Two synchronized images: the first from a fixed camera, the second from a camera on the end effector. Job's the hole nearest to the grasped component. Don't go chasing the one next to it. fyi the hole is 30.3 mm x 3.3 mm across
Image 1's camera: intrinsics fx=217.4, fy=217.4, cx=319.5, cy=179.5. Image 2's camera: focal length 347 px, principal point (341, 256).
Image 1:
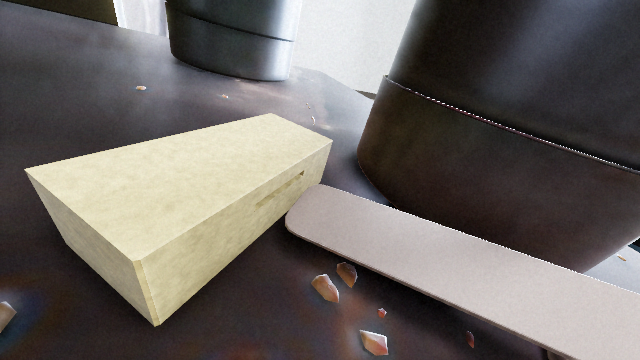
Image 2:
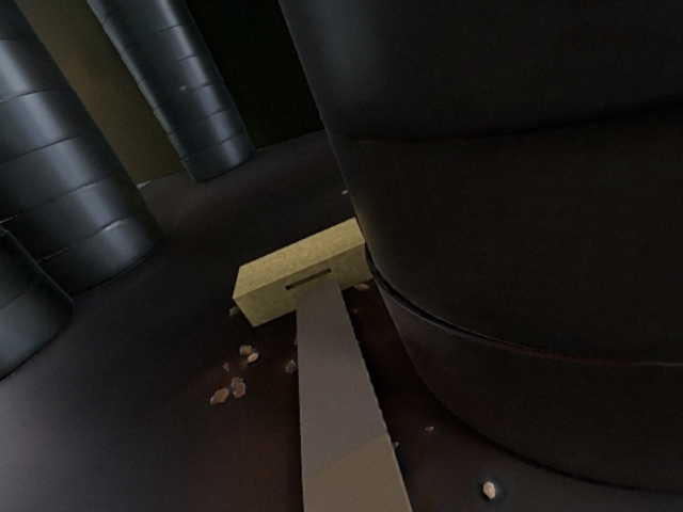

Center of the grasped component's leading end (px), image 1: (297, 200)
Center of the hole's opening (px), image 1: (283, 187)
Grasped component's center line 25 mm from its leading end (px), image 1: (359, 225)
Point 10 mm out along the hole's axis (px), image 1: (305, 200)
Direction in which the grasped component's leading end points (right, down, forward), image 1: [-0.91, -0.32, 0.28]
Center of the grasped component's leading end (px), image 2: (315, 288)
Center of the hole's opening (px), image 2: (308, 279)
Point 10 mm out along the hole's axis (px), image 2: (309, 288)
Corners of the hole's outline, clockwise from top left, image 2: (284, 286), (329, 267), (331, 271), (287, 290)
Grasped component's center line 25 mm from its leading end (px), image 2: (319, 308)
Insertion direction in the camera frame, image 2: [-0.14, -0.47, 0.87]
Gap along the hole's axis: 6 mm
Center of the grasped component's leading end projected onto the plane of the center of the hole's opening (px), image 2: (315, 283)
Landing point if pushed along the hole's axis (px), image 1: (285, 194)

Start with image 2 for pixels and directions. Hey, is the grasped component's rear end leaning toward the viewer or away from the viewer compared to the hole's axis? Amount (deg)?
Toward, 7.2°

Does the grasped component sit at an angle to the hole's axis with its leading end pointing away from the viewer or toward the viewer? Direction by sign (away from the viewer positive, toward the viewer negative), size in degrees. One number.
7.2

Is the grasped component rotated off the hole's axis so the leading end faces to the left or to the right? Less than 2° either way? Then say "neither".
neither

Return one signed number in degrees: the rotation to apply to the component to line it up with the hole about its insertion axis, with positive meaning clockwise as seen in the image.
8.1

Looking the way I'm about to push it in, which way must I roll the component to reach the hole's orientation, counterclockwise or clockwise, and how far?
Clockwise, 8.1°.

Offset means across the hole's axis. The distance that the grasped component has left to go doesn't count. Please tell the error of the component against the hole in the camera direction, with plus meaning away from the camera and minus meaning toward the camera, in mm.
+3 mm
